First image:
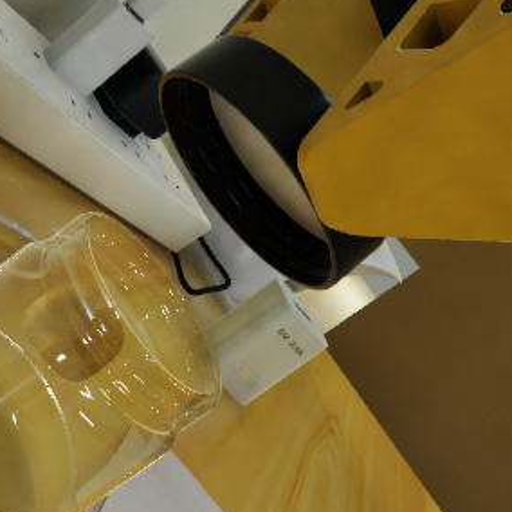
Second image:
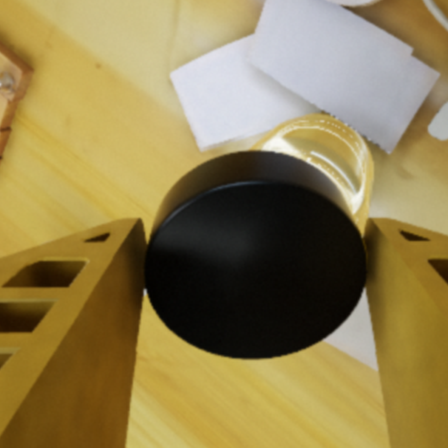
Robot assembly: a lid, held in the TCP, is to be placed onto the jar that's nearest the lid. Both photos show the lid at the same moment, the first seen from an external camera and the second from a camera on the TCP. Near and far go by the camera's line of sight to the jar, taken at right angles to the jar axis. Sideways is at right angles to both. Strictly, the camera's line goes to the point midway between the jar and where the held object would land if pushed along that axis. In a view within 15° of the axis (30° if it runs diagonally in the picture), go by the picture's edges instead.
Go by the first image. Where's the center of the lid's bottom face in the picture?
[237, 185]

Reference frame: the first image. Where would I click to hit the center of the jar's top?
[154, 301]

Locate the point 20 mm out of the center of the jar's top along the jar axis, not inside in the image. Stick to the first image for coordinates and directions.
[234, 242]

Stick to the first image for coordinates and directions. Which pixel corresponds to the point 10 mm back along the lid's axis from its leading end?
[276, 154]

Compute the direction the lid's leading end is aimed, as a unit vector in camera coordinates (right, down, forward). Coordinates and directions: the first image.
[-0.79, 0.56, -0.23]

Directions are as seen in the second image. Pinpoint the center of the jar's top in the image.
[282, 224]

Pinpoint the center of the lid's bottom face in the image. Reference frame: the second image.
[252, 239]

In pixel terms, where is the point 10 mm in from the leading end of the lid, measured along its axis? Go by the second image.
[255, 268]

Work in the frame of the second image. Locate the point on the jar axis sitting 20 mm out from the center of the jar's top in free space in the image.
[263, 257]

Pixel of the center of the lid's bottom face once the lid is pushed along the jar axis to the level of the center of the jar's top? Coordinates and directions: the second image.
[281, 195]

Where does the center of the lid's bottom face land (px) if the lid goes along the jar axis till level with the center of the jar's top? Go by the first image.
[124, 269]

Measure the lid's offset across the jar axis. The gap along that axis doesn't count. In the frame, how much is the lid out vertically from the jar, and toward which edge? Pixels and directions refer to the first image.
8.4 mm, toward the top edge

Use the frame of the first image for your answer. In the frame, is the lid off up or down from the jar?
up

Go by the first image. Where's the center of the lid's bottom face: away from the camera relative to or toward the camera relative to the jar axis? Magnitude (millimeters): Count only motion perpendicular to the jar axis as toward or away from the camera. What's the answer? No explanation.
4.4 mm toward

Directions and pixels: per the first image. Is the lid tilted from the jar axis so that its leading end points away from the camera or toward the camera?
toward

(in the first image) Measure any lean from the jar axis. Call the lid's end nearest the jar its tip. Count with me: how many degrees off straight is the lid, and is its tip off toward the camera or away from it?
24 degrees, toward the camera.

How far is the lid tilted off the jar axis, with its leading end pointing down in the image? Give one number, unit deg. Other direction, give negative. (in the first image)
1
